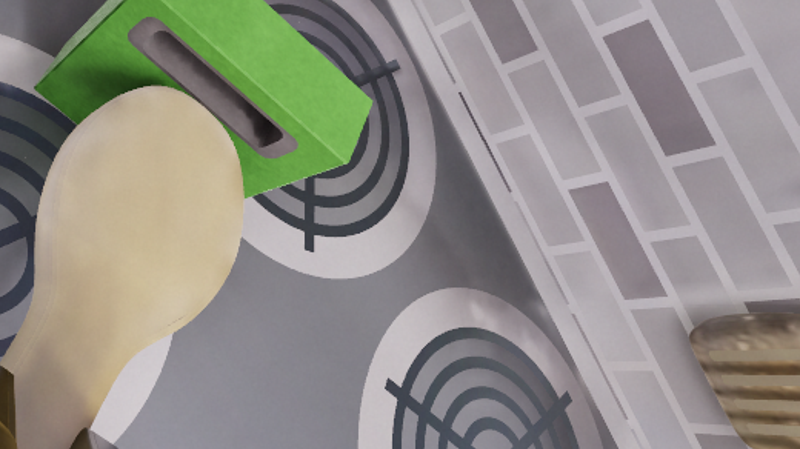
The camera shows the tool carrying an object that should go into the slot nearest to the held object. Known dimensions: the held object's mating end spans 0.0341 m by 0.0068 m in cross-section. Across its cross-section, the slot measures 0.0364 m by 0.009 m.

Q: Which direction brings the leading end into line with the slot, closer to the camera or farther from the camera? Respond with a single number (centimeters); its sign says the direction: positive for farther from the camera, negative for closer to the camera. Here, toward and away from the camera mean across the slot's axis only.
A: -0.7
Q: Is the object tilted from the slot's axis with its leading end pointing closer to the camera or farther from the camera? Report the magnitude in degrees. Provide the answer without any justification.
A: closer, 1°
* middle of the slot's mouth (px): [212, 91]
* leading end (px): [199, 109]
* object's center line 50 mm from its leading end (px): [97, 292]
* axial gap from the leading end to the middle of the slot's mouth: 0.1 cm
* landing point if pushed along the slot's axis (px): [200, 107]
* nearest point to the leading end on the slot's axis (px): [211, 93]
